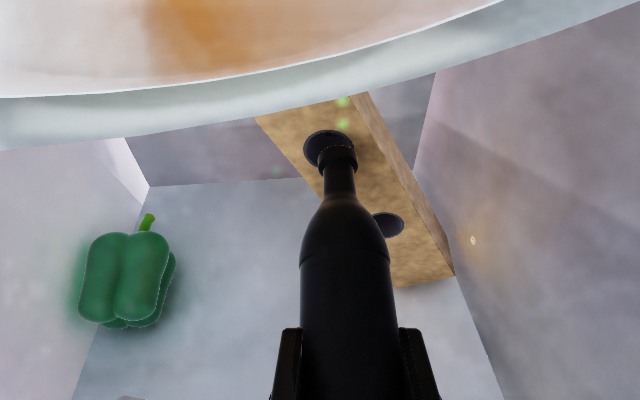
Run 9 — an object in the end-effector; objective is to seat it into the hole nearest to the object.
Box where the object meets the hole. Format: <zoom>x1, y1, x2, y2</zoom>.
<zoom>220, 40, 460, 280</zoom>
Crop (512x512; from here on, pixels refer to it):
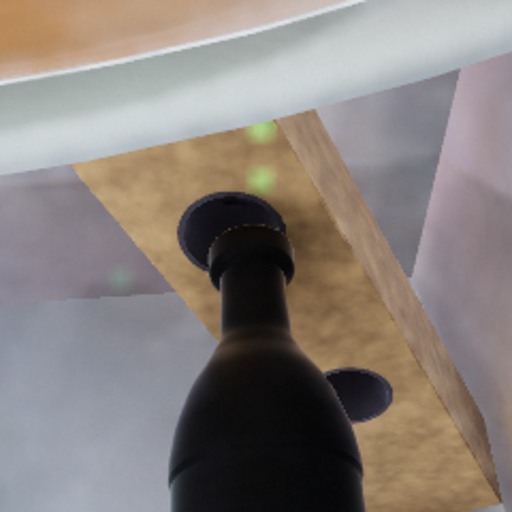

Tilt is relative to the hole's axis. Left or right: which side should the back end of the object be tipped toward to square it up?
Left

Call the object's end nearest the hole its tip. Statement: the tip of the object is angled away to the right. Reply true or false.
false

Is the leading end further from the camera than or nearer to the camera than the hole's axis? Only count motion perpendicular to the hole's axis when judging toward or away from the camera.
nearer

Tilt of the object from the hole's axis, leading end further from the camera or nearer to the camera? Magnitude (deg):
9° nearer

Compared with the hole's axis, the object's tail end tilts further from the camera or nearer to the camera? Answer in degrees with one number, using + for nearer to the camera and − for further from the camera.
-9

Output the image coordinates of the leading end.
(250, 250)

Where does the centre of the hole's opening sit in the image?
(231, 236)

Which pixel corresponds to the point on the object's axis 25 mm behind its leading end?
(257, 354)

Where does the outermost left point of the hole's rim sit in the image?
(183, 233)

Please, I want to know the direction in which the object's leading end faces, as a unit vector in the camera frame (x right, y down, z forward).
[-0.02, -0.83, 0.56]

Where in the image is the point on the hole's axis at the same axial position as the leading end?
(230, 253)

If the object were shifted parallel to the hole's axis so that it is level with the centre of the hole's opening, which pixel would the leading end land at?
(251, 233)
